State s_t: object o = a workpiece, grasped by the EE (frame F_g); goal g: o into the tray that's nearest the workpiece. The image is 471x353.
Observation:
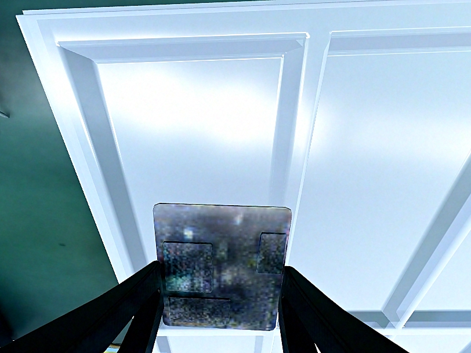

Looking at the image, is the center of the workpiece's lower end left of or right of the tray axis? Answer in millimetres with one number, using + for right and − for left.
12
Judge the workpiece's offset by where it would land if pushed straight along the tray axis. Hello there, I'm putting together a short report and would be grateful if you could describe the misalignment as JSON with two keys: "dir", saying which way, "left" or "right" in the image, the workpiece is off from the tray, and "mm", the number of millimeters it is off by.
{"dir": "right", "mm": 12}
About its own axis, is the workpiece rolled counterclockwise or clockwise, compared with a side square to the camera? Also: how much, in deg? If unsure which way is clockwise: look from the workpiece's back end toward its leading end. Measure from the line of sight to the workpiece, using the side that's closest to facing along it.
2.0° counterclockwise
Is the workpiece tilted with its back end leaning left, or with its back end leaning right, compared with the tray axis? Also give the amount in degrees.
2.6° left
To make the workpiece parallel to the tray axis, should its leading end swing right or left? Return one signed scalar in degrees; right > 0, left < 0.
-2.6
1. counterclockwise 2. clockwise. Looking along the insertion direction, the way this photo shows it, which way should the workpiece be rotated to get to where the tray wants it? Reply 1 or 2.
1
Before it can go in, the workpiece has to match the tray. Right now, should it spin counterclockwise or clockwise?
counterclockwise
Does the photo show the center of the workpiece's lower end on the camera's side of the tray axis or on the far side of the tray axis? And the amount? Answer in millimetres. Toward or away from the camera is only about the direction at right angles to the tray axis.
1 mm to the far side
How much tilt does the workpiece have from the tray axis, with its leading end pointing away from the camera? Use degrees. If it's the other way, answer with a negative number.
11.0
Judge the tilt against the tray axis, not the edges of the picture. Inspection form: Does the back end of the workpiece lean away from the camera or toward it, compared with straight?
The back end leans 11.0° toward the camera.
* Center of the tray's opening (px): (199, 239)
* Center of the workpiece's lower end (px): (220, 272)
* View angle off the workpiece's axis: 33.5°
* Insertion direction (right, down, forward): [0.01, -0.52, 0.85]
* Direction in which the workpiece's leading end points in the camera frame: [0.04, -0.34, 0.94]
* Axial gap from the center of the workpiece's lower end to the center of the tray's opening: 24 mm
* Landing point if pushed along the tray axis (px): (220, 242)
